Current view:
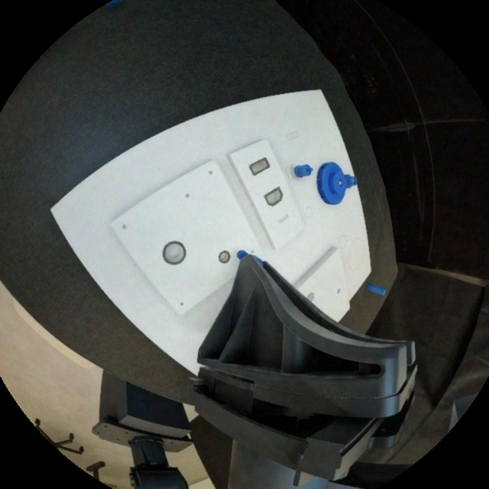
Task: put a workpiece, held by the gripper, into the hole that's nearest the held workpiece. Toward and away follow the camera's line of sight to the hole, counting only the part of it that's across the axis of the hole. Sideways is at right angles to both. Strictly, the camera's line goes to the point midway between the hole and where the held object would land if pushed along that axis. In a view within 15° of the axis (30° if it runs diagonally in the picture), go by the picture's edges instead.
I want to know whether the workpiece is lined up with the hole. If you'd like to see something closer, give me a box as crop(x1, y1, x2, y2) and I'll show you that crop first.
crop(180, 200, 280, 300)
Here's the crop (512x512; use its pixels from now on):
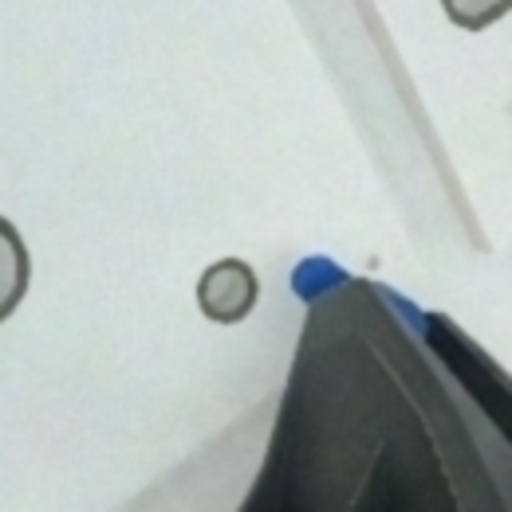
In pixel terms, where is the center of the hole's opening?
(227, 291)
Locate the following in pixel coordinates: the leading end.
(313, 276)
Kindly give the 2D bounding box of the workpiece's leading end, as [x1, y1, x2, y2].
[290, 253, 335, 299]
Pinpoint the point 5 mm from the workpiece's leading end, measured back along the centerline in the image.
(325, 286)
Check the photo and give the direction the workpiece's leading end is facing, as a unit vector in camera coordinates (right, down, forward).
[-0.40, -0.28, 0.88]
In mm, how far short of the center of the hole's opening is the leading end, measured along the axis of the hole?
26.5 mm
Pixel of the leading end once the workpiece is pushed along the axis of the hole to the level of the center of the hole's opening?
(251, 246)
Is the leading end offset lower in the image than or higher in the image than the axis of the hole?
Higher
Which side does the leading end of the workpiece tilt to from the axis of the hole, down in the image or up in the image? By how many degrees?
Unclear from this view: somewhere between 21.0 deg up and 10.0 deg down. A closer look or another angle would help.
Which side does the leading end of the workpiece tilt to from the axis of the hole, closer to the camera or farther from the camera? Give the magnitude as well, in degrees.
Unclear from this view: somewhere between 17.0 deg closer and 16.0 deg farther. I'd look again from closer, or from another side.
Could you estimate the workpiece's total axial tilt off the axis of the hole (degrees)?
6.6 deg
